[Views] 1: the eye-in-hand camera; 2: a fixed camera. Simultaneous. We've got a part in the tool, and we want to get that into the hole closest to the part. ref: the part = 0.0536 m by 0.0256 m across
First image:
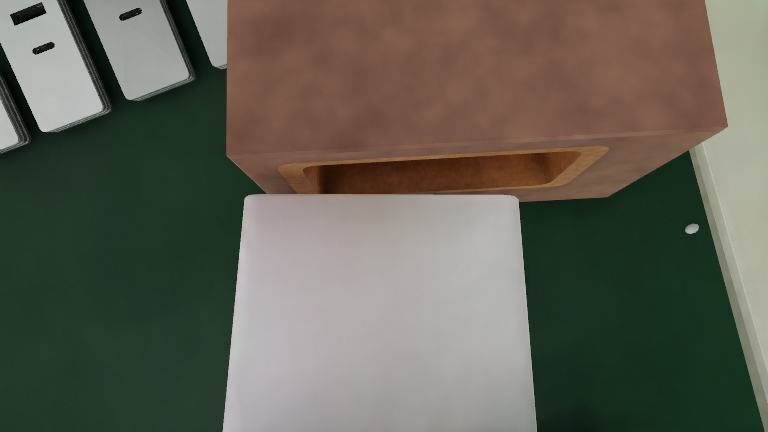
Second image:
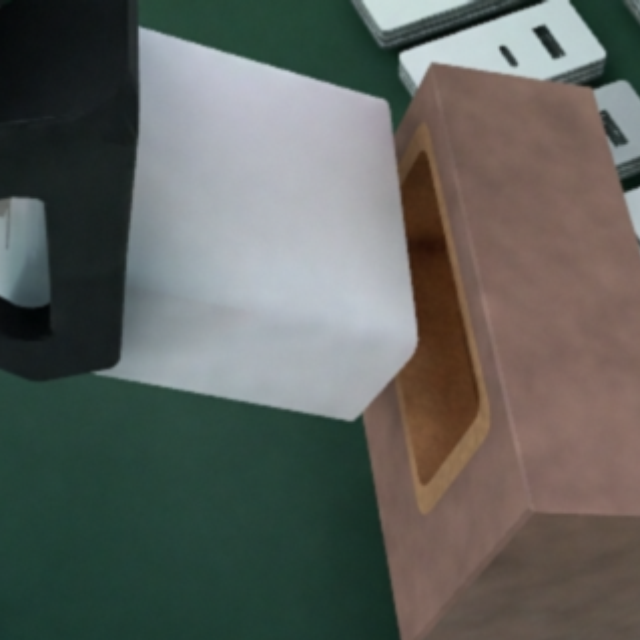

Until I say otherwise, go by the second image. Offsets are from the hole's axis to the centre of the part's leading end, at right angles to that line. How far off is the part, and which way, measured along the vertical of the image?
8.8 mm toward the top
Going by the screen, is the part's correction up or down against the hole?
The correction is down on the screen.
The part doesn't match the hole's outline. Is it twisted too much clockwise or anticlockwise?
clockwise
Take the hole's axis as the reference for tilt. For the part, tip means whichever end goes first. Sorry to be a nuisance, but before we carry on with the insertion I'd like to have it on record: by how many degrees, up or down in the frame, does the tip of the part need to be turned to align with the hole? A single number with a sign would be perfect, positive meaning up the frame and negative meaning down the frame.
+6.9°
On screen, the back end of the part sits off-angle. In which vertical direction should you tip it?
Down
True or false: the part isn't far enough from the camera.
False
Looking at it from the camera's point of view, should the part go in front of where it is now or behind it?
front
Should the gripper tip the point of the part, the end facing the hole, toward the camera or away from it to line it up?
Toward the camera
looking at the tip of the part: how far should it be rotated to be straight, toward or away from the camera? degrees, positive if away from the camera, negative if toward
-3.9°
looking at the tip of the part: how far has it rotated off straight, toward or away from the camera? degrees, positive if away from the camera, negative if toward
+3.9°
